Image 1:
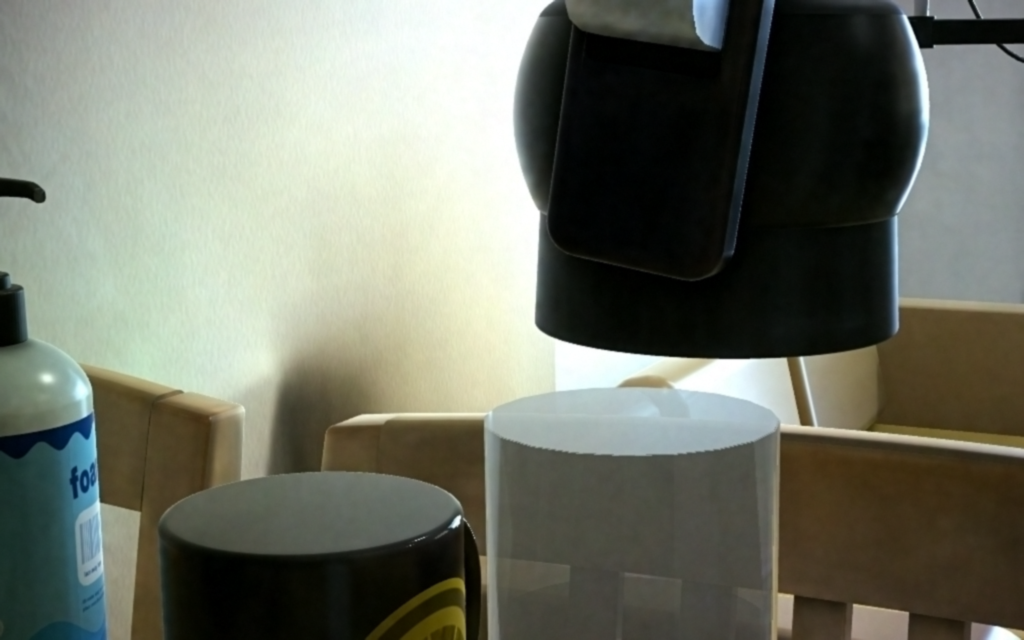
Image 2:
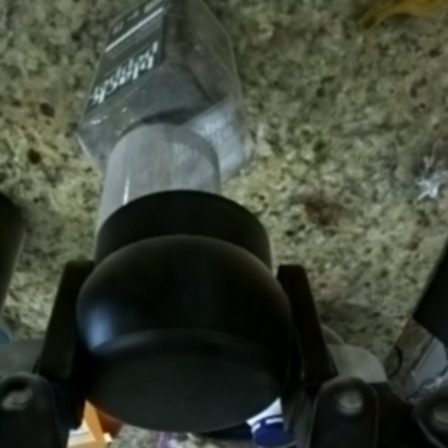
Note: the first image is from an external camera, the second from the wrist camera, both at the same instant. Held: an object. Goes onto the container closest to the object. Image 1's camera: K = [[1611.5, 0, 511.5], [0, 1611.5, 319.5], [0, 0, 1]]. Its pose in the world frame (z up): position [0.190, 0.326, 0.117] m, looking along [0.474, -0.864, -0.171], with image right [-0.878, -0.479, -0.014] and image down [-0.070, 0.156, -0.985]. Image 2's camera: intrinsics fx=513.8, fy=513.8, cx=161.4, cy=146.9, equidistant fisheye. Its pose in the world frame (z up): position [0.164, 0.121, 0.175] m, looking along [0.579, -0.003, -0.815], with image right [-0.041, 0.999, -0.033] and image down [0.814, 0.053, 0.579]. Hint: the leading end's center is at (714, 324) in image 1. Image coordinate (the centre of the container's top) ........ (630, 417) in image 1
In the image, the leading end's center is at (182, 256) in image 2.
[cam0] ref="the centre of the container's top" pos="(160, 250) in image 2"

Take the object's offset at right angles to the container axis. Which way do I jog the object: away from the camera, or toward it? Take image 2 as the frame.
away
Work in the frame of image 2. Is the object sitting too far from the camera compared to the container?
No
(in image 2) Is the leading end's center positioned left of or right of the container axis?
Right
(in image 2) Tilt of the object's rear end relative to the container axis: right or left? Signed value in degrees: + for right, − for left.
0
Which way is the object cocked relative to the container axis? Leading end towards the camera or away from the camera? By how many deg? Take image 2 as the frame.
Away, 1°
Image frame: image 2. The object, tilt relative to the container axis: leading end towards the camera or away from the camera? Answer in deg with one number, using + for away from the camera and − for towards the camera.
+1
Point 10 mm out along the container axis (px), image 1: (630, 348)
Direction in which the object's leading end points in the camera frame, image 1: [0.00, 0.99, 0.17]
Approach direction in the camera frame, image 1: [0.01, 0.99, 0.17]
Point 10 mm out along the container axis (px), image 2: (158, 275)
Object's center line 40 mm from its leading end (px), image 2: (180, 386)
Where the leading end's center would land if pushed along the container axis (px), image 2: (182, 217)
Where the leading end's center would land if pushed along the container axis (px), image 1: (713, 438)
